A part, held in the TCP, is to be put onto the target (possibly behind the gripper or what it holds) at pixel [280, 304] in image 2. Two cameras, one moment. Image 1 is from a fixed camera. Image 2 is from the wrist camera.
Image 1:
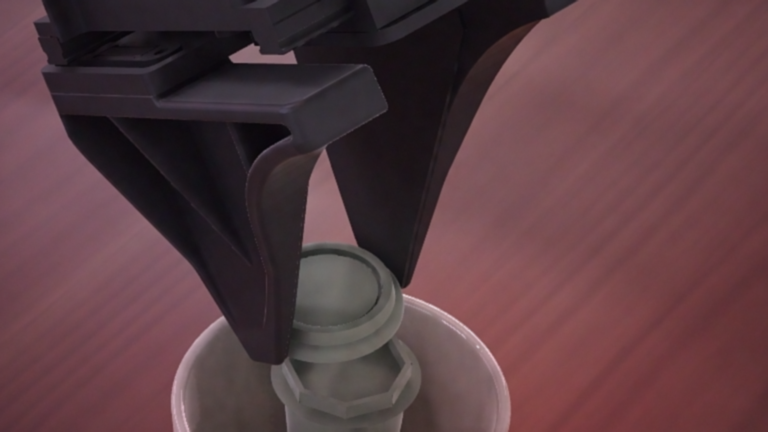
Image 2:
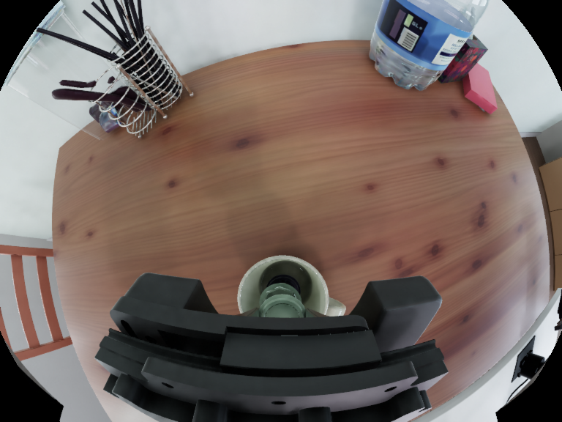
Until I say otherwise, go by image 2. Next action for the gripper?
Swing the part's rear end 3° left, pivoting on its leading end. Shift the part 3.3 mm left and 4.4 mm to the near side. Then slide it straight on.
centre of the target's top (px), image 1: (346, 361)
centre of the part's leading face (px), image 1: (326, 308)
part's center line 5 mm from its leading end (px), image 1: (326, 293)
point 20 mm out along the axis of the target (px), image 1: (349, 298)
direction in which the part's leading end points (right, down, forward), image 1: [0.01, 0.74, 0.67]
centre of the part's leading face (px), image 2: (282, 316)
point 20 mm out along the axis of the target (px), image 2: (278, 312)
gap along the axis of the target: 14.8 mm
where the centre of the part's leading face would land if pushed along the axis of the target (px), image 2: (283, 310)
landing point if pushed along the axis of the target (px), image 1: (324, 354)
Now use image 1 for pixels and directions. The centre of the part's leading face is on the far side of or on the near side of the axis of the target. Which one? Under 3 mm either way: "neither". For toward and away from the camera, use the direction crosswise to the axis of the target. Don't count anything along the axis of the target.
neither
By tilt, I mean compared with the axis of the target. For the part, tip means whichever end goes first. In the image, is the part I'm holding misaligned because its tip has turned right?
Yes
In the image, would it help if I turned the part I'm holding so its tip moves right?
No
